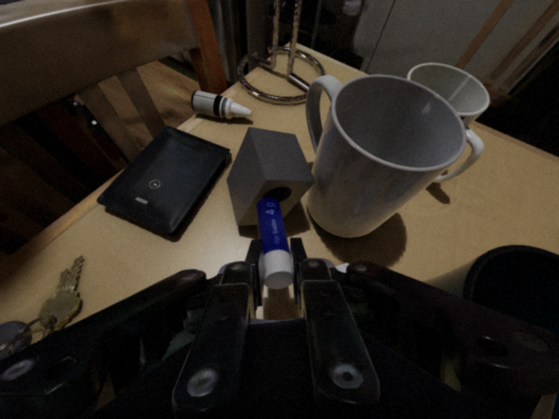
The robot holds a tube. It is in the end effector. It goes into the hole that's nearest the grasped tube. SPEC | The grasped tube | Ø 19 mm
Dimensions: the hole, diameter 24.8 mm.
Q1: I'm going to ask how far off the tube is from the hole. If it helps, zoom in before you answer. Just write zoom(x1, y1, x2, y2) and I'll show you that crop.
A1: zoom(200, 150, 330, 280)
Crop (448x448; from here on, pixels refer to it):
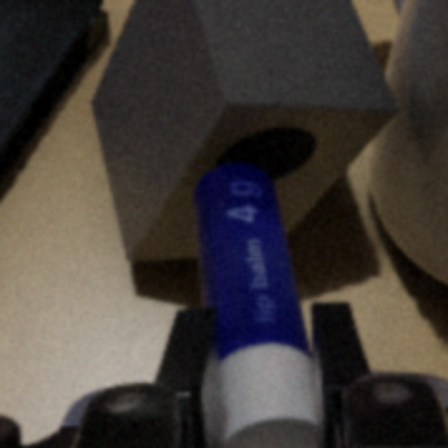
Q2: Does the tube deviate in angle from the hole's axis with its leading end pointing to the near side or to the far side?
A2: far side
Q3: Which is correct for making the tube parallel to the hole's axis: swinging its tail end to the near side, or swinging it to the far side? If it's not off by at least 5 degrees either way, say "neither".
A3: far side
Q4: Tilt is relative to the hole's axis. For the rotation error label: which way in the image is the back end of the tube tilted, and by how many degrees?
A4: Left, 4°
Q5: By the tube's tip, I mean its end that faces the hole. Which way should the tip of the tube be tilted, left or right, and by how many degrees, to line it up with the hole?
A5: Left, 4 degrees
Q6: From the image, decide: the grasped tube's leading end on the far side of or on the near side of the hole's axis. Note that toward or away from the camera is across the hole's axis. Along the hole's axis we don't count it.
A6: near side
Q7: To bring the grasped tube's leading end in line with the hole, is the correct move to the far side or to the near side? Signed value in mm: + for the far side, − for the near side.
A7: 4.3
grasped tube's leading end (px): (234, 195)
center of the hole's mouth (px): (266, 157)
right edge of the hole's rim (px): (316, 141)
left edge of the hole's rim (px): (216, 173)
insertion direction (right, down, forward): [-0.28, -0.85, 0.44]
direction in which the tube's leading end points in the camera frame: [-0.14, -0.65, 0.75]
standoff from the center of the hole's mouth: 9.3 mm
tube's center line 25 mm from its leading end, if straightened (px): (264, 293)
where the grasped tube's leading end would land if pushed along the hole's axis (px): (223, 161)
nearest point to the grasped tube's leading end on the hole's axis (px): (277, 190)
